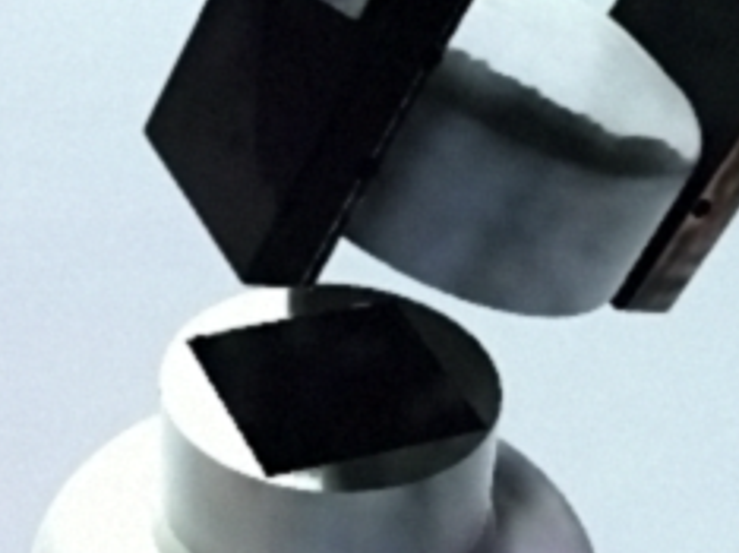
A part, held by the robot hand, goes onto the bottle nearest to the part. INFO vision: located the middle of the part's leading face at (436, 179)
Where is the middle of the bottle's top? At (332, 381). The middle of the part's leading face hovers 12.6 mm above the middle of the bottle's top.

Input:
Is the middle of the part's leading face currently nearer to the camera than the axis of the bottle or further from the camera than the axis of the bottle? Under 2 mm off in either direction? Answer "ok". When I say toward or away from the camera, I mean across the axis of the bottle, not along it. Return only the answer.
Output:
further
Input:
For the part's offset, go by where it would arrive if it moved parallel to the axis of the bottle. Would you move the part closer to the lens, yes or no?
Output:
Yes
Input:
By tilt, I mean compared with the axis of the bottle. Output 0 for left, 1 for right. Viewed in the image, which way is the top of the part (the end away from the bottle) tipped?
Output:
1
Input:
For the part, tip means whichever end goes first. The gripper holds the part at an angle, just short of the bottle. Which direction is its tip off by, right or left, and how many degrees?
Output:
Left, 21 degrees
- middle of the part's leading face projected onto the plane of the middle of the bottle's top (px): (425, 291)
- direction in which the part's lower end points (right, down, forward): [-0.46, 0.72, 0.52]
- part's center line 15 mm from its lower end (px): (511, 44)
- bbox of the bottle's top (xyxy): [161, 282, 503, 491]
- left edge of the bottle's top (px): (159, 366)
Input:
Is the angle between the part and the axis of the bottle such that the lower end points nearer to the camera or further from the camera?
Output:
nearer
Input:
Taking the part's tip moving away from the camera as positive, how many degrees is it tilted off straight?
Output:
-4°
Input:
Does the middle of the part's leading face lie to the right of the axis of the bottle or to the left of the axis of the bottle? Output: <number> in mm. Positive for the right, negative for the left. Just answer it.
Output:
7.8
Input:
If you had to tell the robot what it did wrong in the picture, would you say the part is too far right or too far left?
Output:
I'd say it's too far right.
